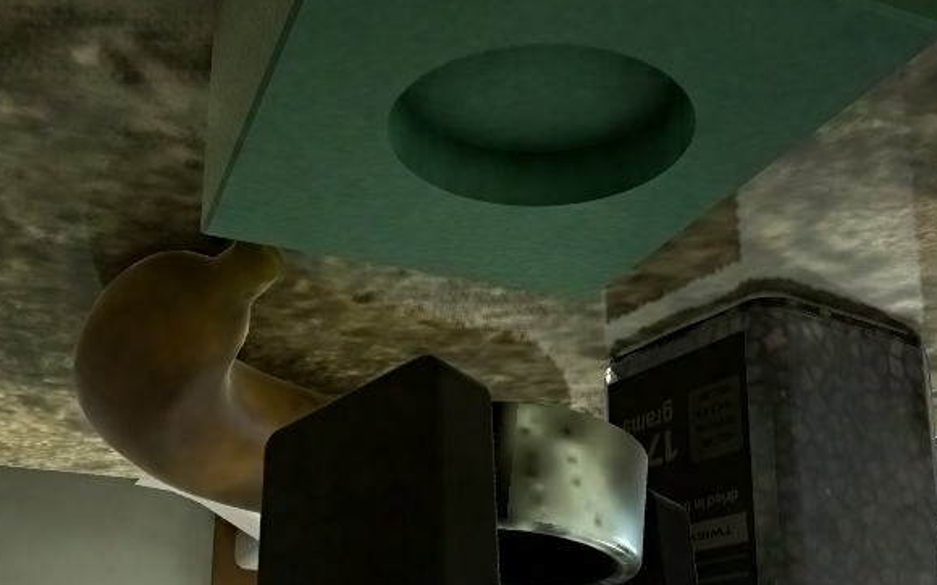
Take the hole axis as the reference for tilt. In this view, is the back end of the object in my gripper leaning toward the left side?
Yes
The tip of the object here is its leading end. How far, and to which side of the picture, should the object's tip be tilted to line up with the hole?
6° to the left
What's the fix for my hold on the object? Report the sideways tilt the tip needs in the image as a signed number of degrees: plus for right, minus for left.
-6°
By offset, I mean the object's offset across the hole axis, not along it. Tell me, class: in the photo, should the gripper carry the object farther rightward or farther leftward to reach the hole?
It should carry it farther rightward.
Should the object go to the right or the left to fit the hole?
It should go to the right.
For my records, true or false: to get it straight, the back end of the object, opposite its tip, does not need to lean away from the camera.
False
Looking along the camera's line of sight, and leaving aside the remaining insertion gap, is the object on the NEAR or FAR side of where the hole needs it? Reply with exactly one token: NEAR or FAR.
FAR
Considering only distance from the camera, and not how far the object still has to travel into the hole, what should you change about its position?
Move it closer to the camera
